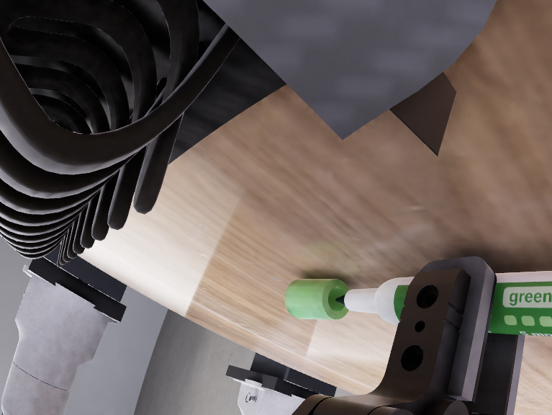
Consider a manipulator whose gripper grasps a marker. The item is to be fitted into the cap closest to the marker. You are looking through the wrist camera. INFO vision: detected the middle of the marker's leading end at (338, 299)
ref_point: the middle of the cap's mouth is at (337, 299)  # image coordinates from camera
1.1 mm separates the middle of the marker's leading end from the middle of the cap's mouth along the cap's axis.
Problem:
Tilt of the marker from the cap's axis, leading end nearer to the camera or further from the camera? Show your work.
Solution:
Leading end at (338, 299)
50 mm back along its center line: (446, 302)
If it were straight, that would be at (451, 300)
The difference has a component of 5.0 px nearer to the camera
At about 1.66 px/mm, that's 5.0 / 1.66 = 3.0 mm
Its rear end leans asin(3.0 / 50) = 3° that way, so its leading end points further from the camera
So: further
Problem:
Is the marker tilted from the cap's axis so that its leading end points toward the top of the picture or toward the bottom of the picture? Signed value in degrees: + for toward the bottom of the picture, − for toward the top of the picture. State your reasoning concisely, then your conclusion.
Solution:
Leading end at (338, 299)
50 mm back along its center line: (446, 302)
If it were straight, that would be at (451, 300)
The difference has a component of 2.2 px toward the bottom of the picture
At about 3.25 px/mm, that's 2.2 / 3.25 = 0.7 mm
Its rear end leans asin(0.7 / 50) = 1° that way, so its leading end points toward the top of the picture
So: -1
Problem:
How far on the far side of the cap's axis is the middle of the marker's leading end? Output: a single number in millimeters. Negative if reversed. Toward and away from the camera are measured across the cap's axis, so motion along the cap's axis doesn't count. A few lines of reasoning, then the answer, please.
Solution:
Leading end at (338, 299), cap at (337, 299)
Gap along the axis ≈ 1.1 mm
Pushed straight in, it lands at (336, 299)
Its miss has a component of 0.8 px nearer to the camera
Scale that way ≈ 1.86 px/mm
Offset = 0.8 / 1.86 = 0.4 mm
So: -0.4
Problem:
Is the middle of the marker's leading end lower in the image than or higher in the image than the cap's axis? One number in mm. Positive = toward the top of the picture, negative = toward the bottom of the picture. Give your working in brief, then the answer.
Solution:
Leading end at (338, 299), cap at (337, 299)
Gap along the axis ≈ 1.1 mm
Pushed straight in, it lands at (336, 299)
Its miss has a component of 0.4 px toward the bottom of the picture
Scale that way ≈ 2.6 px/mm
Offset = 0.4 / 2.6 = 0.2 mm
So: -0.2
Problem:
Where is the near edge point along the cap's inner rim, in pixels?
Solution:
(328, 299)
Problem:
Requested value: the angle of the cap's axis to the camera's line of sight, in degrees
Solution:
44
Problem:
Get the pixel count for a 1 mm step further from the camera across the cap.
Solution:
1.9
